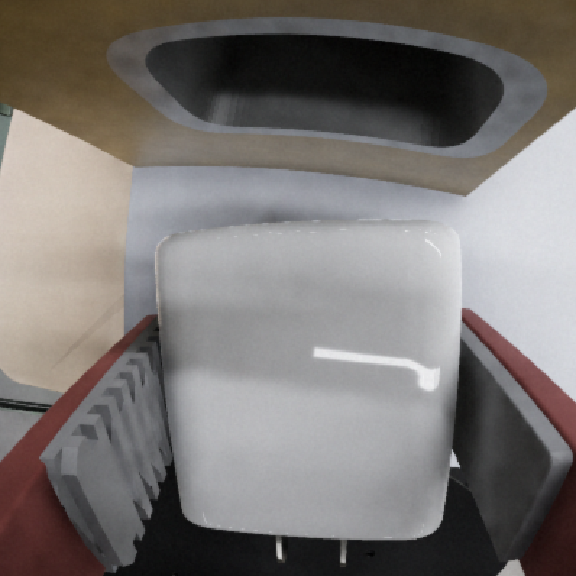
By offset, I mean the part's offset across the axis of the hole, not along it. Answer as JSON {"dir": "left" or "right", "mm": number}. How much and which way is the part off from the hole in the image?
{"dir": "right", "mm": 1}
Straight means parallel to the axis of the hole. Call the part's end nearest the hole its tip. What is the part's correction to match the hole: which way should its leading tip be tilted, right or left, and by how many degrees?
Right, 10 degrees
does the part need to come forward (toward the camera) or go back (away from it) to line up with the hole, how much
forward, 8 mm
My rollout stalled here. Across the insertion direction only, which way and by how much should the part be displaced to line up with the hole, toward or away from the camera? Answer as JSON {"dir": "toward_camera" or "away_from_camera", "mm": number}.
{"dir": "toward_camera", "mm": 8}
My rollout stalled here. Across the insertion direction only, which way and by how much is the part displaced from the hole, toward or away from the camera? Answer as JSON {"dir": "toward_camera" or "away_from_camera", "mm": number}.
{"dir": "away_from_camera", "mm": 8}
